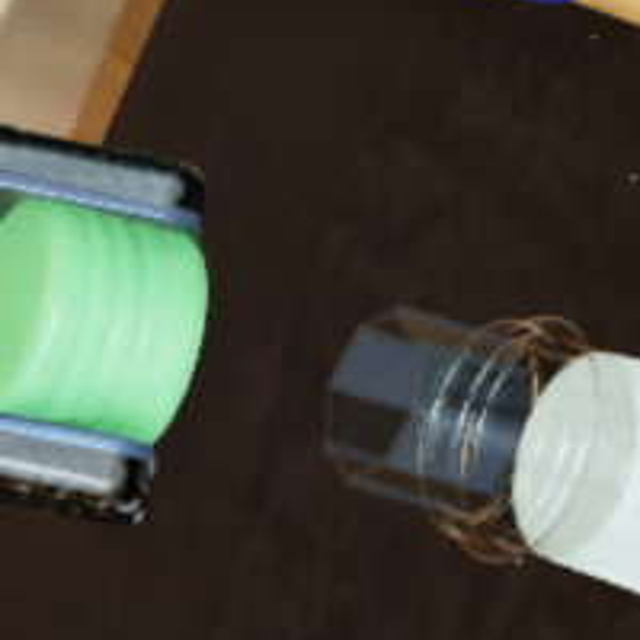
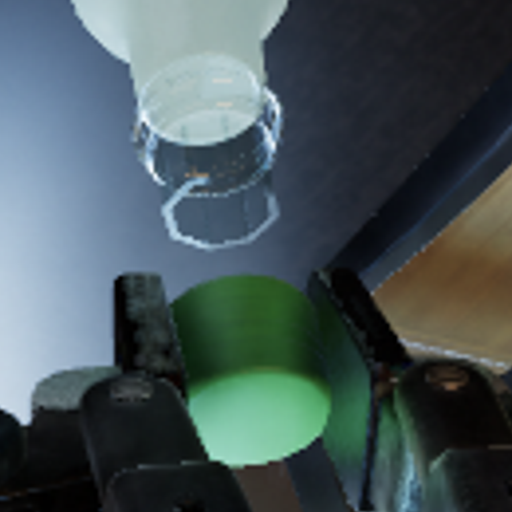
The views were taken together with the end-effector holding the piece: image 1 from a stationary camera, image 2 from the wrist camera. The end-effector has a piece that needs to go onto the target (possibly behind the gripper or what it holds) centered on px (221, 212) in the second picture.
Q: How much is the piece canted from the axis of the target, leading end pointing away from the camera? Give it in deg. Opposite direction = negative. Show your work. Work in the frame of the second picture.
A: Leading end at (236,328)
10 mm back along its center line: (244,379)
If it were straight, that would be at (244,383)
The difference has a component of 3.5 px toward the camera
At about 3.49 px/mm, that's 3.5 / 3.49 = 1.0 mm
Its tail end leans asin(1.0 / 10) = 6° that way, so its leading end points away from the camera
So: +6
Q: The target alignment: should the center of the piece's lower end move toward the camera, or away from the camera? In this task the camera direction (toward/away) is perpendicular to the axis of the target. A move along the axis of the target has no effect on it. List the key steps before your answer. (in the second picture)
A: The second picture: leading end at (236,328), target at (221,212)
The first picture: leading end at (154,345), target at (373,394)
Let g be the gap along the axis, d the offset away from the second picture's camera, and s the offset to the right in the second picture
s ≈ -0.5 mm
In the second picture it looks 17.9 mm out along the axis: 0.77 g + 0.64 d = 17.9
In the first picture it looks 23.9 mm out along the axis: 0.86 g - 0.47 d + 0.18 s = 23.9
Solving: g = 26.1 mm, d = -3.4 mm
So: Away
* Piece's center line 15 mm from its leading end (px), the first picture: (26,311)
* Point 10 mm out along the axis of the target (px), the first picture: (296,371)
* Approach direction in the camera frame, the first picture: [0.78, 0.29, 0.56]
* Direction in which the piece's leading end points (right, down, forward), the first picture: [0.83, 0.27, 0.48]
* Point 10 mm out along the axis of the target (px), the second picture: (228,258)
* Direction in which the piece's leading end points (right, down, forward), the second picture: [-0.04, -0.72, 0.70]
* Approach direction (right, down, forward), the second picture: [-0.05, -0.78, 0.62]
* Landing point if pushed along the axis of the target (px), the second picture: (216,200)
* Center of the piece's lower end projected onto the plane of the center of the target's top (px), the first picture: (355,405)
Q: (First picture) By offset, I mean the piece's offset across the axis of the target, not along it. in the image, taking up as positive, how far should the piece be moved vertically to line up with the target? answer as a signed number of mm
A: +1.7 mm
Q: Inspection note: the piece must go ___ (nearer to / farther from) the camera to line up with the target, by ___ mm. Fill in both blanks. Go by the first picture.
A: Nearer to, 2.9 mm
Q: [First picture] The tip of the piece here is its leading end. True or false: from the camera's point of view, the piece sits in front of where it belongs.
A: False
